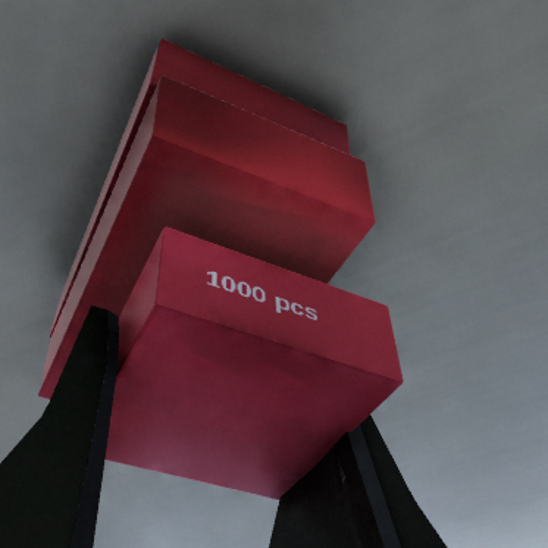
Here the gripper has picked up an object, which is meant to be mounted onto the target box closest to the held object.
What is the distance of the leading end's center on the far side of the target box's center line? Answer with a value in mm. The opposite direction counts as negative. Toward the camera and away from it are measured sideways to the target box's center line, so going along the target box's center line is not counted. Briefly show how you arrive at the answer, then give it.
Leading end at [229, 343], target box at [184, 321]
Gap along the axis ≈ 8.8 mm
Pushed straight on, it lands at [229, 307]
Its miss has a component of 15.5 px to the near side
Scale that way ≈ 3.69 px/mm
Offset = 15.5 / 3.69 = 4.2 mm
Final answer: -4.2
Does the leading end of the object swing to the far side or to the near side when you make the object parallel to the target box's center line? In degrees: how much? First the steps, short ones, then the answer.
If it were straight, the object would be seen about 49° from end-on
It's seen about 48° from end-on
Its rear end leans 49 - 48 = 1° to the near side, so its leading end points to the far side
Final answer: 1° to the near side
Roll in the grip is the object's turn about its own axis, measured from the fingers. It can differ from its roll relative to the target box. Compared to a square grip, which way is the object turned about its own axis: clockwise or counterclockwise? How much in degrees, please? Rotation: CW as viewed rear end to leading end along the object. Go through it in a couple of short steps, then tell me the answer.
Across its leading end, its midline runs from [121, 309] to [326, 373]
Square in the fingers, that would run from [121, 309] to [326, 373]
So it's rolled about 0°
Final answer: 0°
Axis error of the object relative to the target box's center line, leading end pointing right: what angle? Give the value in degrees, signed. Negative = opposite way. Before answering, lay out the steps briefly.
Leading end at [229, 343]
10 mm back along its center line: [229, 388]
If it were straight, that would be at [229, 388]
The difference has a component of 0.3 px left
At about 5.99 px/mm, that's 0.3 / 5.99 = 0.1 mm
Its rear end leans asin(0.1 / 10) = 1° that way, so its leading end points right
Final answer: 1
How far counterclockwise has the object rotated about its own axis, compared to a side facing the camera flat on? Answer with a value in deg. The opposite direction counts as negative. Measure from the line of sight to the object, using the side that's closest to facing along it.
-25
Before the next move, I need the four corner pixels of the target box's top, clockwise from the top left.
[152, 130], [377, 223], [204, 440], [36, 397]
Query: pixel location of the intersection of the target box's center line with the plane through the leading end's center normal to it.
[182, 357]
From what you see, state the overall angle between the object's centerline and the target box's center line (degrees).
0
